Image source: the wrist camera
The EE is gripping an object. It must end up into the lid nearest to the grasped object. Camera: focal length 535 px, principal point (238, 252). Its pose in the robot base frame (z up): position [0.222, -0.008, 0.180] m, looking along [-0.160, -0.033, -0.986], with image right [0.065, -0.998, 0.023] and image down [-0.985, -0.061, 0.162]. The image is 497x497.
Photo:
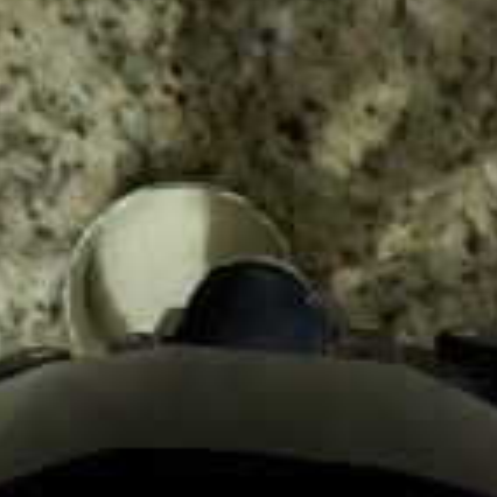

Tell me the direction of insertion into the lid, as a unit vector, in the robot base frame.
[0.00, 0.00, -1.00]
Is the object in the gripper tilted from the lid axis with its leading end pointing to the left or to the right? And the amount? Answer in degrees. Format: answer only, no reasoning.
right, 4°
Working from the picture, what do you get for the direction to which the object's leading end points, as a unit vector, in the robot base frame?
[-0.01, -0.07, -1.00]
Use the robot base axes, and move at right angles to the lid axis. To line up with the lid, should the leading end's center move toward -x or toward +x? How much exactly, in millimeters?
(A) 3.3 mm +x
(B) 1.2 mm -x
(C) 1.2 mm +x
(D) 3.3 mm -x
A
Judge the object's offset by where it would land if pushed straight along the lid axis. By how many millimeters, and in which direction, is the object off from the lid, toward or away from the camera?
3.5 mm away from the camera
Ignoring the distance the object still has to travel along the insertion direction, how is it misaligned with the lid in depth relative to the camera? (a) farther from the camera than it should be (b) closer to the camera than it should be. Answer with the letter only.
a
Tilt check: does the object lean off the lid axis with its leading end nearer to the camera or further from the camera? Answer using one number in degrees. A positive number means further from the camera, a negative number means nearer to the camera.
1
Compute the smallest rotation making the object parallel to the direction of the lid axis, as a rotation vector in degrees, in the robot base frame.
[4, -1, 0]
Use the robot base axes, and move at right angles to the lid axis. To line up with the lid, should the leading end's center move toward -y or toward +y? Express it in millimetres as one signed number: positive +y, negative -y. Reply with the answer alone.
22.0
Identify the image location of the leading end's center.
(253, 318)
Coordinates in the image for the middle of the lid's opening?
(182, 301)
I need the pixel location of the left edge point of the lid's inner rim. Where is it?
(68, 295)
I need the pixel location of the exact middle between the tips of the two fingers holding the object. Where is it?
(254, 336)
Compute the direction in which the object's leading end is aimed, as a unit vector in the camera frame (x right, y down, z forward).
[0.05, -0.14, 0.99]
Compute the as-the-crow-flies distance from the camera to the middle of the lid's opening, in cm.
16.8 cm
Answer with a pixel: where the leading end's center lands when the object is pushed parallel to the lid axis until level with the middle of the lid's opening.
(252, 315)
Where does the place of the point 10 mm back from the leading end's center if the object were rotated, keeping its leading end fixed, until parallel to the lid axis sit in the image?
(254, 328)
